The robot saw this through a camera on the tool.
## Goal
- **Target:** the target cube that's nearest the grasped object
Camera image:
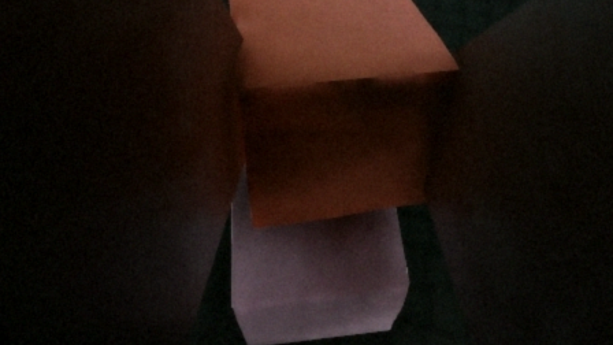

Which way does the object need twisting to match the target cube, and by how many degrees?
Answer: Clockwise, 5.1°
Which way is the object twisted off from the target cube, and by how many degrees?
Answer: Counterclockwise, 5.1°
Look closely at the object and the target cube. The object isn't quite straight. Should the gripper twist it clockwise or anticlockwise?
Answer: clockwise
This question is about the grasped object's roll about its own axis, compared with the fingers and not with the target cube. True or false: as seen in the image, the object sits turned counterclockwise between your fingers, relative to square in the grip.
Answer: True
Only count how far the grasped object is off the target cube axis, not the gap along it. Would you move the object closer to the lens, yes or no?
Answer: Yes
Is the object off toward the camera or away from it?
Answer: away
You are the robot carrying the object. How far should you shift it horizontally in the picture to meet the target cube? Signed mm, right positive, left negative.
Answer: -2.2 mm
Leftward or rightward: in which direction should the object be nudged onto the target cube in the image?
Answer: Leftward
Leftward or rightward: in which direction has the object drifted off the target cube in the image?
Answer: Rightward
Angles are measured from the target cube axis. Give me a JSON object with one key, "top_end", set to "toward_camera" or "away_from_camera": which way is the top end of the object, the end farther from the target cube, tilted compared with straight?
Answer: {"top_end": "away_from_camera"}
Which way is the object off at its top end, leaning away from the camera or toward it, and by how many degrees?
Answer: Away from the camera, 13.7°
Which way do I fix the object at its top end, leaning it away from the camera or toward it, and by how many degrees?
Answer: Toward the camera, 13.7°
